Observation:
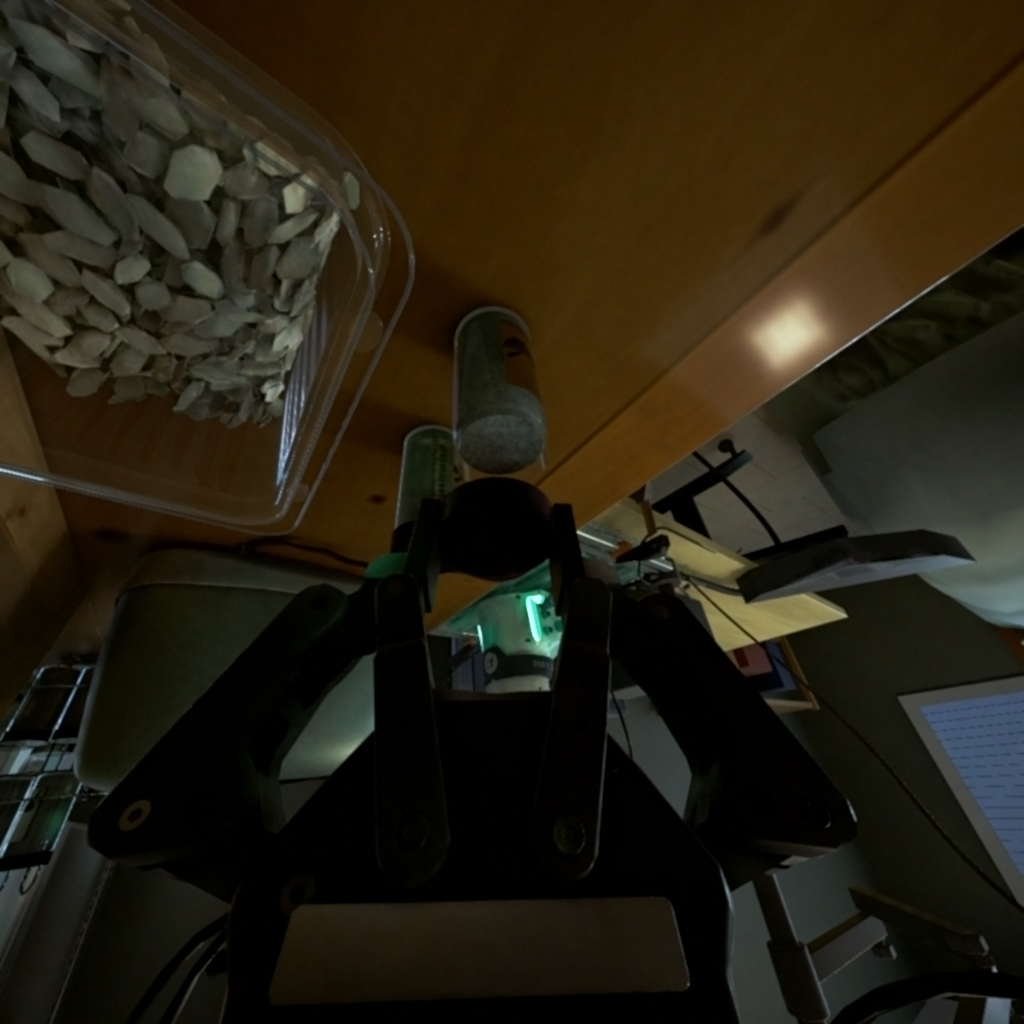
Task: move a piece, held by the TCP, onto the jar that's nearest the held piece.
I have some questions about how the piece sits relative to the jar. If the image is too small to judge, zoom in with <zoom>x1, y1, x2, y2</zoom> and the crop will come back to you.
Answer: <zoom>380, 380, 630, 630</zoom>
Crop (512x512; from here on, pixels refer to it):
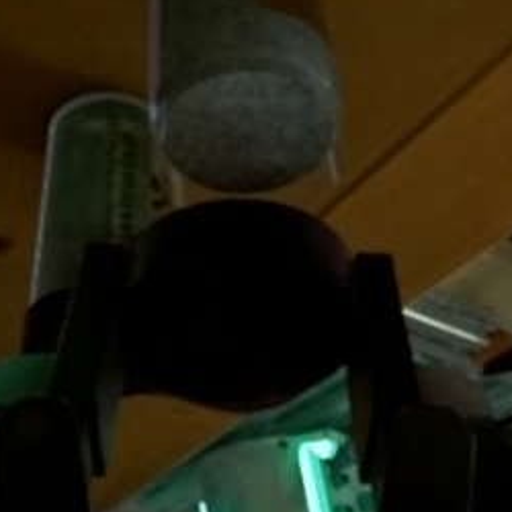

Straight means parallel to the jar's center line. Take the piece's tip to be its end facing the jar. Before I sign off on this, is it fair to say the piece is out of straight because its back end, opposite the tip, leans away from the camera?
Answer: No

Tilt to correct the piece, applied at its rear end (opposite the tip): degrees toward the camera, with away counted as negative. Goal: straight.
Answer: -5.7°

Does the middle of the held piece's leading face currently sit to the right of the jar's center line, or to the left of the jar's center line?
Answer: Left

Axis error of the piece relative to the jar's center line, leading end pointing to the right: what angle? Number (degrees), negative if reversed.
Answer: +0.6

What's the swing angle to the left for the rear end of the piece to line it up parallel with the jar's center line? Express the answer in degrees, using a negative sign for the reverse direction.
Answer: -0.6

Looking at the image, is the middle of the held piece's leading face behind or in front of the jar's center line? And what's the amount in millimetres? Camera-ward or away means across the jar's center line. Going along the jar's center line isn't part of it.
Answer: 0.1 mm in front
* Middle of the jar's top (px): (247, 138)
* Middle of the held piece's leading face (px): (236, 283)
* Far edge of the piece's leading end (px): (241, 351)
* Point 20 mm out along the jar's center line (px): (253, 210)
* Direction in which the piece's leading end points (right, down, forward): [-0.06, -0.76, 0.65]
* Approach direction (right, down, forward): [-0.07, -0.82, 0.57]
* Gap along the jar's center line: 37.1 mm
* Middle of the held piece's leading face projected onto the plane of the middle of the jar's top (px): (227, 139)
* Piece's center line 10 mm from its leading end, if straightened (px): (238, 329)
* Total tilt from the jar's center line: 5.7°
